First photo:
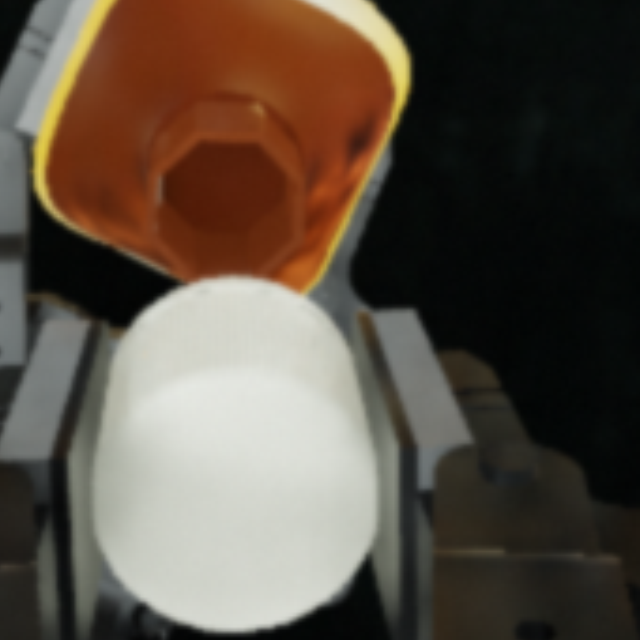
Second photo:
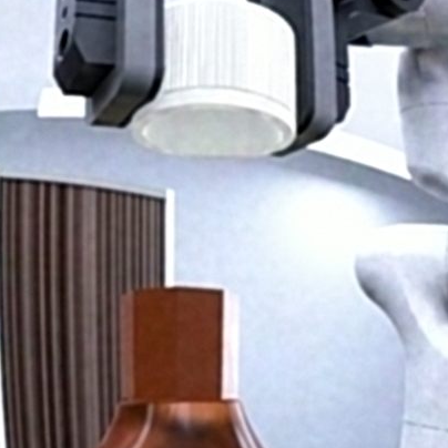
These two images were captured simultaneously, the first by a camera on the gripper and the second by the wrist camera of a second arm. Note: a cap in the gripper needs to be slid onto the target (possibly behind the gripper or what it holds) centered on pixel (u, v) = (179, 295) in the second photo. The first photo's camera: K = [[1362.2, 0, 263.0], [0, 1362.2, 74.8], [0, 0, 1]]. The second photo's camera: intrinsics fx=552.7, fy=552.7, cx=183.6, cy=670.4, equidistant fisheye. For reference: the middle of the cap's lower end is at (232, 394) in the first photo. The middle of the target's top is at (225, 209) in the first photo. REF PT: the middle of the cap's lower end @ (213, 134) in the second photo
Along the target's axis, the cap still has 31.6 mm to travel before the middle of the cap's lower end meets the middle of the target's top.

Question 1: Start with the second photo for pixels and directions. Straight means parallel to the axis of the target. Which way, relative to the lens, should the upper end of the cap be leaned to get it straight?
Away from the lens
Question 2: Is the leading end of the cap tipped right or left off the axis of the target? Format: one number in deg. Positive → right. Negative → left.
-1
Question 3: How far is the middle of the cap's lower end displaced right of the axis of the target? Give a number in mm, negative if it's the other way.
6.3
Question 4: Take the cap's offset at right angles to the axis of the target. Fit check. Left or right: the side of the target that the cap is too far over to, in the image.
Right
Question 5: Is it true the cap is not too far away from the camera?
Yes
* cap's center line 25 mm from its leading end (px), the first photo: (236, 504)
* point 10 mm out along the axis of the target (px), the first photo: (226, 229)
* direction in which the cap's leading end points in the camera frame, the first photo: [-0.04, -0.20, 0.98]
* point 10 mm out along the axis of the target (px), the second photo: (179, 249)
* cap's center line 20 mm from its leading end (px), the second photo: (214, 52)
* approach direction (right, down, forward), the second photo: [0.00, 0.86, 0.51]
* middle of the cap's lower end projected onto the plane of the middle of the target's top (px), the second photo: (212, 285)
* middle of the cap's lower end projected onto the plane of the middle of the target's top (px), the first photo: (229, 305)
